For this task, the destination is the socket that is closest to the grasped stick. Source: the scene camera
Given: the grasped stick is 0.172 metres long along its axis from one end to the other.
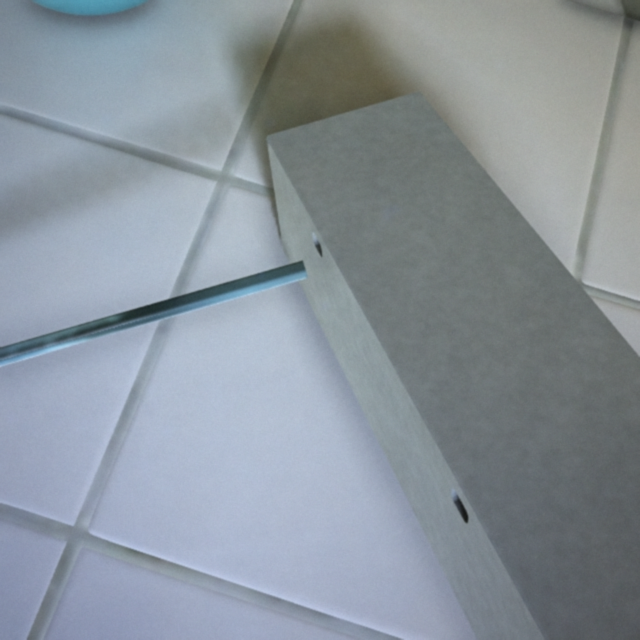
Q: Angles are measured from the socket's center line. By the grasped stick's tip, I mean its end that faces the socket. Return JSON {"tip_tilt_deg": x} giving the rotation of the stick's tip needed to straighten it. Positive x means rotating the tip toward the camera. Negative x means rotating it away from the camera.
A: {"tip_tilt_deg": -8.8}

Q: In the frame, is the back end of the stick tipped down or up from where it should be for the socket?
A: up

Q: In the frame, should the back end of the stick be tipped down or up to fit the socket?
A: down

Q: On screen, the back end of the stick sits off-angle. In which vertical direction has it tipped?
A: Up

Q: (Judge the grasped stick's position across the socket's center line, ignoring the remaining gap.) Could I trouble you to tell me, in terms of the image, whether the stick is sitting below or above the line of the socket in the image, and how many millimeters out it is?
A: Below, 4.5 mm
